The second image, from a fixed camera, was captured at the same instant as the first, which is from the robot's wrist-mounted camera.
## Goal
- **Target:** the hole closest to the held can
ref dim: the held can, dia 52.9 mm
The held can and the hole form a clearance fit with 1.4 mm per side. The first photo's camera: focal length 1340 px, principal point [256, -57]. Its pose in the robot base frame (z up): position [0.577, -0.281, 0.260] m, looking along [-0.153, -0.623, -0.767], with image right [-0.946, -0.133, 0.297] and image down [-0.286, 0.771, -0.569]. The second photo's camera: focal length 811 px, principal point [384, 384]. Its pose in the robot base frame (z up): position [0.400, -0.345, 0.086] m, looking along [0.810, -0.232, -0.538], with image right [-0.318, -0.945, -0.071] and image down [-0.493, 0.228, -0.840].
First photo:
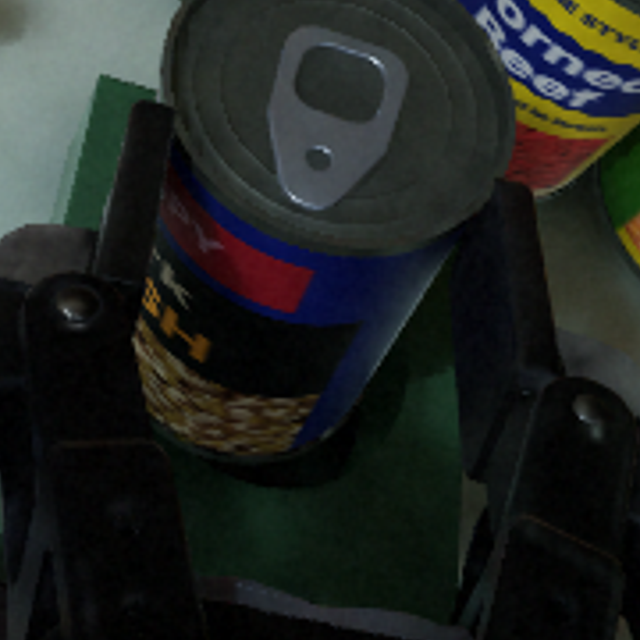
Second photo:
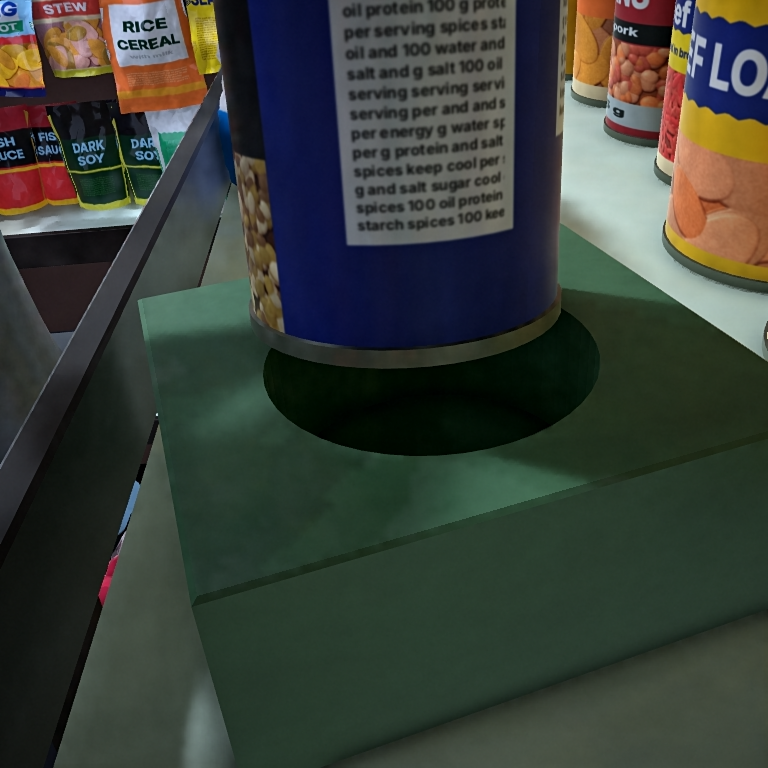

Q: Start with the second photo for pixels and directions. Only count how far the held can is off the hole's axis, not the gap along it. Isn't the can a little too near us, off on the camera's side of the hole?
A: No

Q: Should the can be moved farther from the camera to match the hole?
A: No

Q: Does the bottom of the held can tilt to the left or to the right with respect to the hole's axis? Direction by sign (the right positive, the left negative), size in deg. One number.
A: -1

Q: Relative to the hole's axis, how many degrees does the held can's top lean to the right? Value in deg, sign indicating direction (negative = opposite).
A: 1

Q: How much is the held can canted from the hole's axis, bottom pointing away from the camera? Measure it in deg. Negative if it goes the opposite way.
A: -8

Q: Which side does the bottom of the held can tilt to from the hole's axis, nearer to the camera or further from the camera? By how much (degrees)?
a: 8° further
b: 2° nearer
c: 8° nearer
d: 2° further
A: c

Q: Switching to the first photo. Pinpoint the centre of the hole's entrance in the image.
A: [275, 339]

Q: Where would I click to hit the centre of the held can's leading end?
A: [240, 323]

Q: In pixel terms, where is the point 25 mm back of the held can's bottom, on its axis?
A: [265, 263]

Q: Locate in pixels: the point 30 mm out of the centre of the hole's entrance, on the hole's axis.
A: [327, 282]

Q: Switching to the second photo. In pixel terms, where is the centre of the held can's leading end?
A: [404, 305]

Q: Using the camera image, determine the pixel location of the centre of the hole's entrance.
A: [428, 353]

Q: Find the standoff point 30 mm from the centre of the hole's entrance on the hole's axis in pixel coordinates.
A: [420, 179]

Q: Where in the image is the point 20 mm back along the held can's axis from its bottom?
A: [399, 189]

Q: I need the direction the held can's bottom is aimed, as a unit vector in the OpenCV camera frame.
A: [0.06, 0.90, 0.42]

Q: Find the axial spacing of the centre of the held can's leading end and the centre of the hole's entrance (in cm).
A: 0.52

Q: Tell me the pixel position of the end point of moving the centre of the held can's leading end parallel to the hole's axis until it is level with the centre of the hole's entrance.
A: [406, 332]

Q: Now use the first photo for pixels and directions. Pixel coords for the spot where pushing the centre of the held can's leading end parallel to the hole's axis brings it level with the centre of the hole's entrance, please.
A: [232, 333]
